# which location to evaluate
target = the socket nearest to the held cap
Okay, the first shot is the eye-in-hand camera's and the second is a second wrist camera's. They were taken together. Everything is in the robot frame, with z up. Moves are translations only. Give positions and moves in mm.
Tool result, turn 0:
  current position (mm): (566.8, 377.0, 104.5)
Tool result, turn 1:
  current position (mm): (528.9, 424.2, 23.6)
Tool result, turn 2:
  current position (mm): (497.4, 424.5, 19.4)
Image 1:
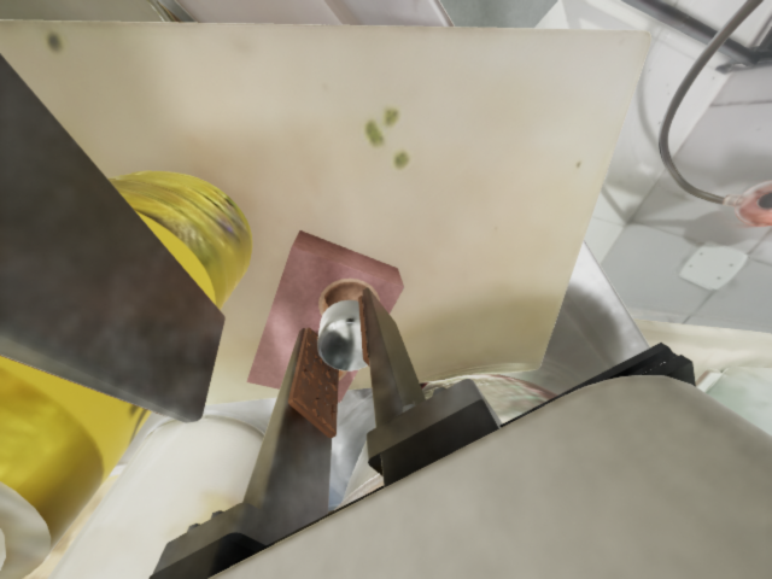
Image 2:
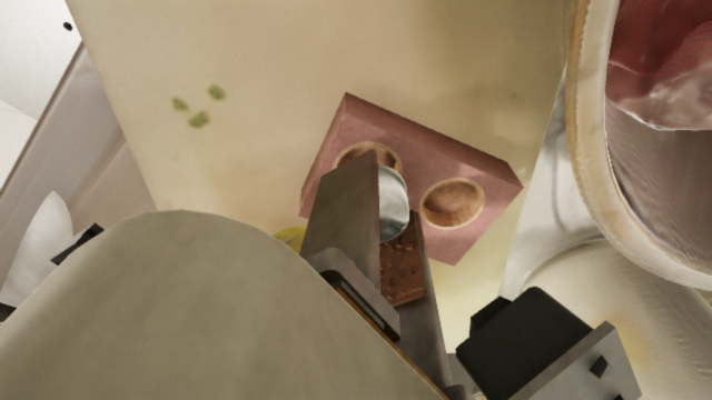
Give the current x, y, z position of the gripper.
(497.4, 424.5, 19.4)
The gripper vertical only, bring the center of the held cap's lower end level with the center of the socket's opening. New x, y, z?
(497.4, 424.5, 3.7)
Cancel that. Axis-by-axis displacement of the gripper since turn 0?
(-69.4, 47.5, -85.1)
